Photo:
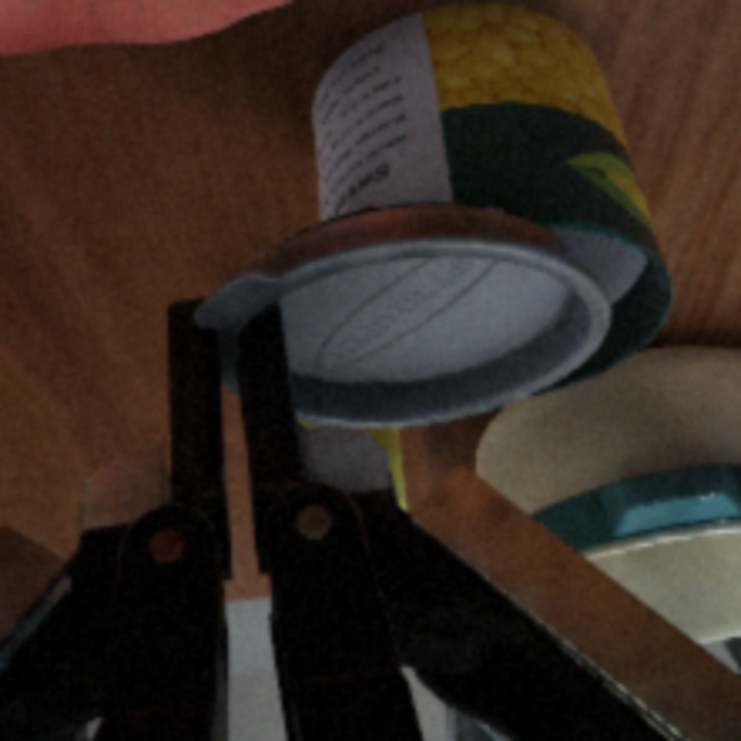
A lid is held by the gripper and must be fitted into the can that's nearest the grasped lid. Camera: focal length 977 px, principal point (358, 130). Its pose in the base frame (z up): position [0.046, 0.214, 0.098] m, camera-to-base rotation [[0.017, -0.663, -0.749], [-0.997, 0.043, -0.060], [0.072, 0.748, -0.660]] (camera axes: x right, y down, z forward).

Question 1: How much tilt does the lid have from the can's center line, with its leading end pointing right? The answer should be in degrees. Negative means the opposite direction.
0

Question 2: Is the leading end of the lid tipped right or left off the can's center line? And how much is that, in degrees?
0°

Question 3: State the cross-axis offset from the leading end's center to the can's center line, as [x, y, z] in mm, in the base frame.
[-15.3, -19.0, 0.0]

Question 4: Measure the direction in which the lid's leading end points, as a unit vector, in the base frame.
[0.03, 0.01, -1.00]

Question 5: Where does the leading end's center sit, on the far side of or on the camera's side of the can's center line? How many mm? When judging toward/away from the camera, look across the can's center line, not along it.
Camera's side, 18.3 mm

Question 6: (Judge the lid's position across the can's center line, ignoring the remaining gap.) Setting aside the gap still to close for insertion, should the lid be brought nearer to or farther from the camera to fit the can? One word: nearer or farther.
farther

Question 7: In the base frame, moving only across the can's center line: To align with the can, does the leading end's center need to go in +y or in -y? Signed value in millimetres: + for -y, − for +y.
19.0

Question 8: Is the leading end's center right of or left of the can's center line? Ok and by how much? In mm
Left, 16.2 mm

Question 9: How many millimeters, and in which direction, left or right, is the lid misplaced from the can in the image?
16.2 mm, left

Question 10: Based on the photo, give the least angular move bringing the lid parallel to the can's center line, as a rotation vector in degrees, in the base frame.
[-1, 2, 0]

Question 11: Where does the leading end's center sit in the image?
(404, 300)

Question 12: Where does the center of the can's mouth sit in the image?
(499, 324)

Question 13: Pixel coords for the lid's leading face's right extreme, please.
(580, 274)

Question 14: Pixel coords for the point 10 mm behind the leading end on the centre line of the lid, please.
(411, 353)

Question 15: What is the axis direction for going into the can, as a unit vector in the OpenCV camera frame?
[-0.07, -0.75, 0.66]

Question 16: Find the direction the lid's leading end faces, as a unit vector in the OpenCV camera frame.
[-0.08, -0.76, 0.64]

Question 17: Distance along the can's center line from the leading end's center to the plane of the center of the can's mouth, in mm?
3.1 mm

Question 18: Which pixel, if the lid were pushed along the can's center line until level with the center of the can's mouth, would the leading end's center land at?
(402, 285)

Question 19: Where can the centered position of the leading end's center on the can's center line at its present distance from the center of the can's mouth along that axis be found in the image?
(502, 339)
